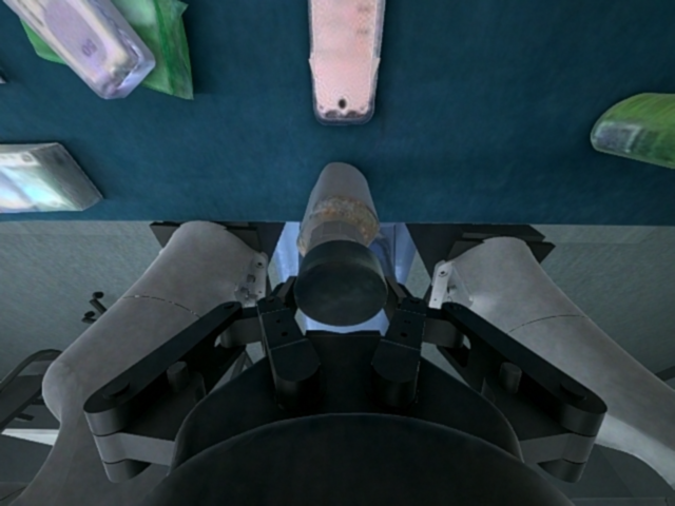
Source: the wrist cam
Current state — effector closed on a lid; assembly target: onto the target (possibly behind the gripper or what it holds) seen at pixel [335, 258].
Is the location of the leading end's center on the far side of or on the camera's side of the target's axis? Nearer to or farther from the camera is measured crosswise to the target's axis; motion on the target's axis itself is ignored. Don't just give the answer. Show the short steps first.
Leading end at (340, 274), target at (335, 258)
Gap along the axis ≈ 30.0 mm
Pushed straight on, it lands at (340, 249)
Its miss has a component of 9.0 px towards the camera
Scale that way ≈ 0.88 px/mm
Offset = 9.0 / 0.88 = 10.2 mm
So: Camera's side
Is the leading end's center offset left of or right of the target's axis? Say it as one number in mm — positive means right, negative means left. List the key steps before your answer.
Leading end at (340, 274), target at (335, 258)
Gap along the axis ≈ 30.0 mm
Pushed straight on, it lands at (340, 249)
Its miss has a component of 4.5 px right
Scale that way ≈ 1.14 px/mm
Offset = 4.5 / 1.14 = 3.9 mm
So: 3.9
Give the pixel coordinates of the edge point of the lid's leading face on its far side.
(339, 302)
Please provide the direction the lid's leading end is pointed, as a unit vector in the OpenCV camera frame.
[0.01, -0.57, 0.82]
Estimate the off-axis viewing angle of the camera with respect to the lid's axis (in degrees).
40°
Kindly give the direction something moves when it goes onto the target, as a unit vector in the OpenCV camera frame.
[0.01, -0.63, 0.78]
